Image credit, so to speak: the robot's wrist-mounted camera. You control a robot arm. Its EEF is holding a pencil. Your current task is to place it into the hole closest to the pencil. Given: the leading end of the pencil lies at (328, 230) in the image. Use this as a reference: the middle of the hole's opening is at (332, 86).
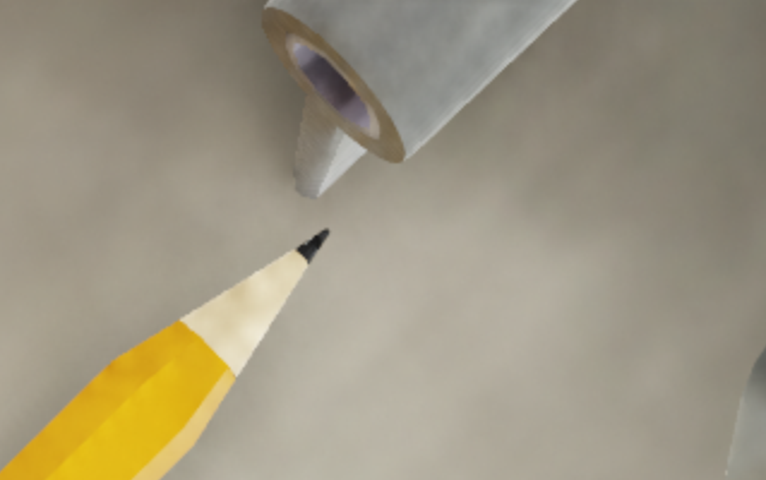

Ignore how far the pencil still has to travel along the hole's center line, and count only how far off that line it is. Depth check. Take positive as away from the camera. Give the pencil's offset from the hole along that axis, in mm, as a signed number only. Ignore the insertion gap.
+7.0

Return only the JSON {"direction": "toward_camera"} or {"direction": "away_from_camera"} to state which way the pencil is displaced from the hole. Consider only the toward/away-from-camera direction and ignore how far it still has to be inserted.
{"direction": "away_from_camera"}

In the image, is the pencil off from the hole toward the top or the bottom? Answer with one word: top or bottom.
bottom

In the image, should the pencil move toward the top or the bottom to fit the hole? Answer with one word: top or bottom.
top

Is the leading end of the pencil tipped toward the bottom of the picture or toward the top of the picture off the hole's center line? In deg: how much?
up, 1°

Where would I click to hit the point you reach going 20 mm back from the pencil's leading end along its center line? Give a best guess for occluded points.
(109, 446)

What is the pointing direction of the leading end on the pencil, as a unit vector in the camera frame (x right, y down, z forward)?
[0.71, -0.70, -0.04]

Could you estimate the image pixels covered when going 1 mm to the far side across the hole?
4.1

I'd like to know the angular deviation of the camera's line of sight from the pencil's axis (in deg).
79°

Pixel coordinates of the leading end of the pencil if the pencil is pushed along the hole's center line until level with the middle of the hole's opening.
(381, 179)

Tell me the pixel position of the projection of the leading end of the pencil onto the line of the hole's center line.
(275, 139)
